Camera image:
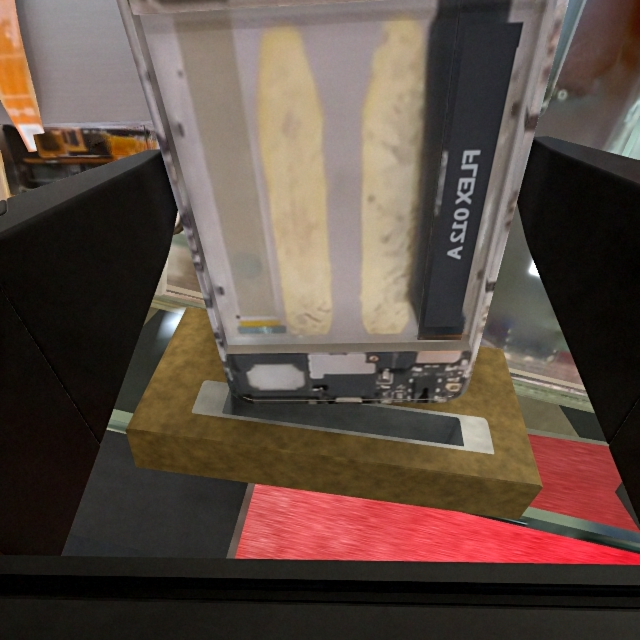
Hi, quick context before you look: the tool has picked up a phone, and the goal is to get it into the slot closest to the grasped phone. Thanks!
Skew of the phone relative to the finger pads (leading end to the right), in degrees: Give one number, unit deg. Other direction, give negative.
1
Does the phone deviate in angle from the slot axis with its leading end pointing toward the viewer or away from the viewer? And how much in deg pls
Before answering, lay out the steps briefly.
If it were straight, the phone would be seen about 41° from end-on
It's seen about 38° from end-on
Its tail end leans 41 - 38 = 3° toward the viewer, so its leading end points away from the viewer
So: away, 3°
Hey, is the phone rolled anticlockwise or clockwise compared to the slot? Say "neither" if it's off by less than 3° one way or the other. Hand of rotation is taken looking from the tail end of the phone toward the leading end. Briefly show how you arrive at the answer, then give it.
Across its leading end, its midline runs from [246, 397] to [449, 395]
Matched to the slot, that would run from [247, 392] to [450, 400]
So it's rolled about 4° anticlockwise
So: anticlockwise
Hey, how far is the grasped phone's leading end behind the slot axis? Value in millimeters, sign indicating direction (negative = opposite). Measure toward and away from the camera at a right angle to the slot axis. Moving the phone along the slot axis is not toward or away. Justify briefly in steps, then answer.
Leading end at [346, 396], slot at [343, 415]
Gap along the axis ≈ 6.8 mm
Pushed straight in, it lands at [343, 410]
Its miss has a component of 4.8 px away from the viewer
Scale that way ≈ 2.57 px/mm
Offset = 4.8 / 2.57 = 1.9 mm
So: 1.9
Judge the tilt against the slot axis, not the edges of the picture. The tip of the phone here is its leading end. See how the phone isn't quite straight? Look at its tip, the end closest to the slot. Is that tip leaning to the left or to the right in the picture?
Right
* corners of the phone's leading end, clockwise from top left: [247, 389], [448, 387], [451, 403], [244, 405]
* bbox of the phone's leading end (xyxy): [244, 387, 451, 405]
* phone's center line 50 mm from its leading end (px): [342, 259]
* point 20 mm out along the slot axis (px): [352, 370]
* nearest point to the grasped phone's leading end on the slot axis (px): [346, 401]
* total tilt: 9°
